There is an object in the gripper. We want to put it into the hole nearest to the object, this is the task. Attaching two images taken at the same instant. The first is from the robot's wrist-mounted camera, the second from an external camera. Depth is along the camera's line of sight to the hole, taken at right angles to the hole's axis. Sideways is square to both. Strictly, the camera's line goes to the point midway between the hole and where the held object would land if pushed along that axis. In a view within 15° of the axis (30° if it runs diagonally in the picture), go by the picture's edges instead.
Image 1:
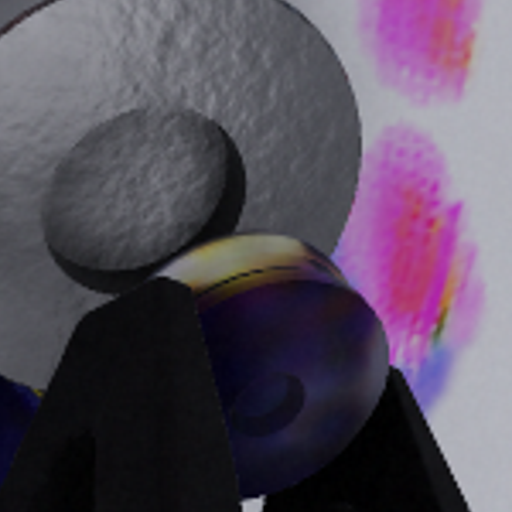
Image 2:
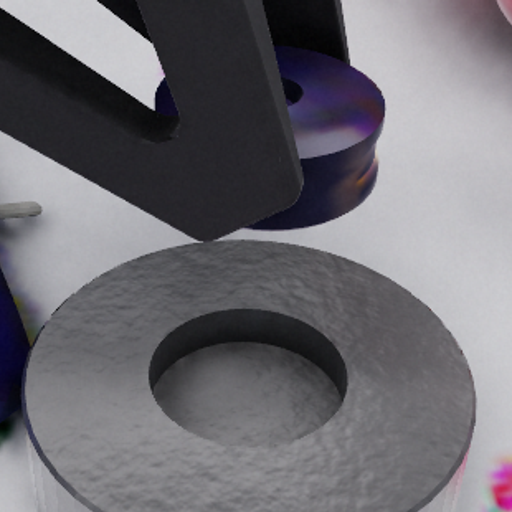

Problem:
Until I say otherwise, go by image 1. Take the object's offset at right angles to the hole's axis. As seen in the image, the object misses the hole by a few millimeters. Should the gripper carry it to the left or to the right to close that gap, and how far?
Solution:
To the right, 0.8 mm

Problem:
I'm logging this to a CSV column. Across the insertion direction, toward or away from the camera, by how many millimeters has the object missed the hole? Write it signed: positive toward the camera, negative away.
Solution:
2.5

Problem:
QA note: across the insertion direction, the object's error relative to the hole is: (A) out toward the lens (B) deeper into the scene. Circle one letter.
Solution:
A
